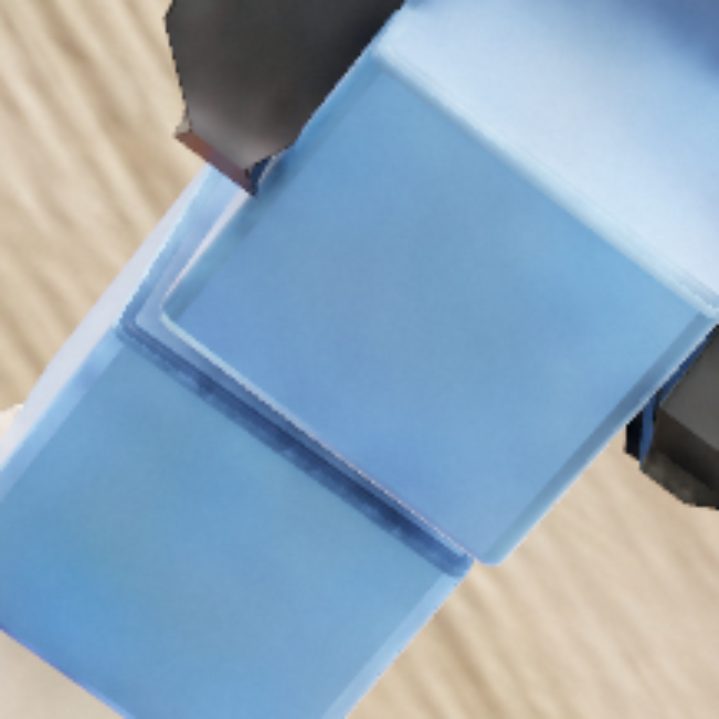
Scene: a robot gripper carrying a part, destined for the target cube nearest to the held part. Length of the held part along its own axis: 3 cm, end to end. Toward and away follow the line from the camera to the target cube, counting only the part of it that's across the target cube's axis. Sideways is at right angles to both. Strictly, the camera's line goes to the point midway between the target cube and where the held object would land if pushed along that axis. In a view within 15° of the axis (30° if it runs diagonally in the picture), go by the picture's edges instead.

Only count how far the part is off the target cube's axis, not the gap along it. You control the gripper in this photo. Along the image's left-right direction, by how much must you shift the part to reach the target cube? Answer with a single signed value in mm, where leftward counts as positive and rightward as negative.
+2 mm
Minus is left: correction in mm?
-2 mm
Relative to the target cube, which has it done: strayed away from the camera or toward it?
toward
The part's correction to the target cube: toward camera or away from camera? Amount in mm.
Away from camera, 2 mm.
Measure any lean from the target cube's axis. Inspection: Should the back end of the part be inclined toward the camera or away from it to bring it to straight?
The back end should be inclined 2° away from the camera.
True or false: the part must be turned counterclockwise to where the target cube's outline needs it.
True
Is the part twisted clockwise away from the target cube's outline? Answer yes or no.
Yes
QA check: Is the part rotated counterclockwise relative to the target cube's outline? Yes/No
No
